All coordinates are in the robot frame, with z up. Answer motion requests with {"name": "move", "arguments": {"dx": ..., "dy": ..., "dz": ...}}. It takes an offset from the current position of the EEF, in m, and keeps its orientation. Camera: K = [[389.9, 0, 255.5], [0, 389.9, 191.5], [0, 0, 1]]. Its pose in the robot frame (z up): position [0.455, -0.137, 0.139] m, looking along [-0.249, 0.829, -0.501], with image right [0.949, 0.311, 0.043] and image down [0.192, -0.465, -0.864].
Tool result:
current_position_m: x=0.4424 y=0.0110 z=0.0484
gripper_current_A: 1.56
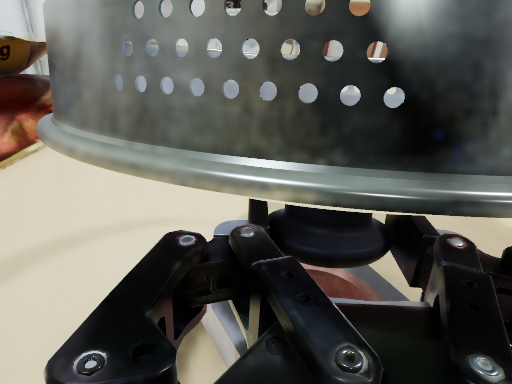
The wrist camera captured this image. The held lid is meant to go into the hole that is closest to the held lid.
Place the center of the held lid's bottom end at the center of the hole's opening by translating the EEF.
{"name": "move", "arguments": {"dx": 0.0005, "dy": -0.0024, "dz": -0.0366}}
